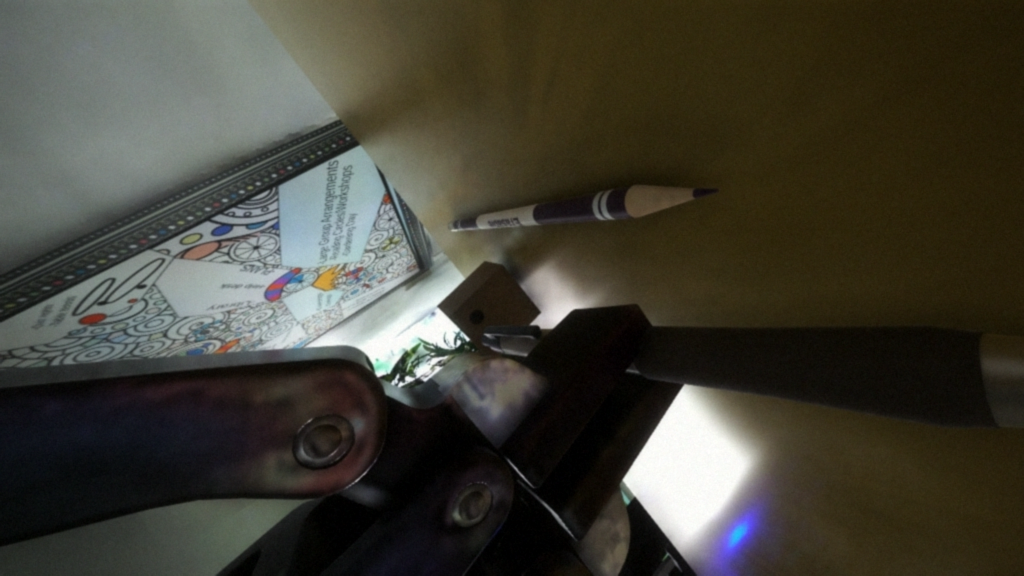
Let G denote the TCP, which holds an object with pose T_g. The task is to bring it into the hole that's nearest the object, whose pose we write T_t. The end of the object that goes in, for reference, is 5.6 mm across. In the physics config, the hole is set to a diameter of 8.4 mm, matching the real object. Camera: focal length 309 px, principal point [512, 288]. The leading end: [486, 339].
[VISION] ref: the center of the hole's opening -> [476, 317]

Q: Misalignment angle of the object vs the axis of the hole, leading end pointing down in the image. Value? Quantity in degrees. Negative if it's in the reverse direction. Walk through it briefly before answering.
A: Leading end at [486, 339]
50 mm back along its center line: [550, 344]
If it were straight, that would be at [543, 389]
The difference has a component of 41.0 px up in the image
At about 3.16 px/mm, that's 41.0 / 3.16 = 13.0 mm
Its rear end leans asin(13.0 / 50) = 15° that way, so its leading end points down in the image
Final answer: 15
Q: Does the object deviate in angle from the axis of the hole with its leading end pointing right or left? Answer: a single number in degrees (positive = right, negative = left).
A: -4
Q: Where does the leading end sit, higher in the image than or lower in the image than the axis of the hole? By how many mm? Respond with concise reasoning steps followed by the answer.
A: Leading end at [486, 339], hole at [476, 317]
Gap along the axis ≈ 33.7 mm
Pushed straight in, it lands at [465, 320]
Its miss has a component of 2.4 px down in the image
Scale that way ≈ 1.78 px/mm
Offset = 2.4 / 1.78 = 1.3 mm
Final answer: lower, 1.3 mm
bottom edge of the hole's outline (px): [477, 324]
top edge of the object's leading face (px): [485, 333]
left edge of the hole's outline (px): [469, 318]
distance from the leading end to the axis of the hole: 6.8 mm
